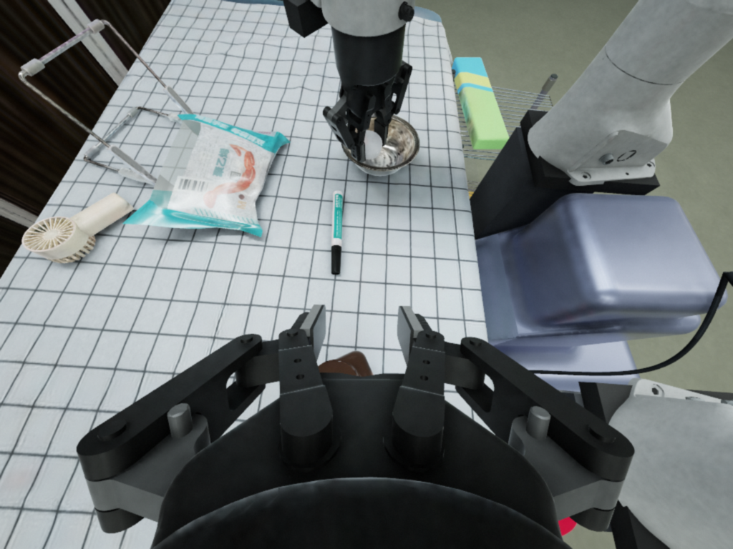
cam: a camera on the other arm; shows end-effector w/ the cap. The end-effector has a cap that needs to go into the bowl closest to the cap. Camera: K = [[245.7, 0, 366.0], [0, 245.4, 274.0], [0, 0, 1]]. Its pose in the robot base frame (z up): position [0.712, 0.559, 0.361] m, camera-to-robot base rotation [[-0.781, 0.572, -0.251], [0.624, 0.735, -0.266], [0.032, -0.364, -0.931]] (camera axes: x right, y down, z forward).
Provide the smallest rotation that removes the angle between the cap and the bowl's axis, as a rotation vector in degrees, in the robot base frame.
[16, -3, 0]
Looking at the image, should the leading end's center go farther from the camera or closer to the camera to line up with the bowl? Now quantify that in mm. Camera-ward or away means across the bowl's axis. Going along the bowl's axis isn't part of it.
Hard to tell from this view: somewhere between 28 mm farther and 38 mm farther. I'd look again from closer, or from another side.
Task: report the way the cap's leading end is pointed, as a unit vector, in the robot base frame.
[-0.06, -0.27, -0.96]
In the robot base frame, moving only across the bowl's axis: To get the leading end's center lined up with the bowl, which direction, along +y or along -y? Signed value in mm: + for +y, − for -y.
-9
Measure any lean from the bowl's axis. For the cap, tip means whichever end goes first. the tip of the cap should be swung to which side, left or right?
right
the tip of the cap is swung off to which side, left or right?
left
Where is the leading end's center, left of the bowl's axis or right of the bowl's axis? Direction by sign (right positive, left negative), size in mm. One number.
-20
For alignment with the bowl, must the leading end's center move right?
Yes
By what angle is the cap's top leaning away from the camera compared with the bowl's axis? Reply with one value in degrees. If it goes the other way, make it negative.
-13.9
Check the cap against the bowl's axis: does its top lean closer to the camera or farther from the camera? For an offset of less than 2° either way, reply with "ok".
Closer
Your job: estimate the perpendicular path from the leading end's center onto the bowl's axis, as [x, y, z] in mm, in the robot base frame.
[-35.4, -9.0, 0.0]
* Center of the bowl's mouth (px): (380, 140)
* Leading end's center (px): (368, 147)
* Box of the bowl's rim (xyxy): [345, 115, 416, 167]
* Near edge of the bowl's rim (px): (379, 167)
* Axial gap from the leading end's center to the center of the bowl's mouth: 10 mm
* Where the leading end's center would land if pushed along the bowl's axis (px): (367, 152)
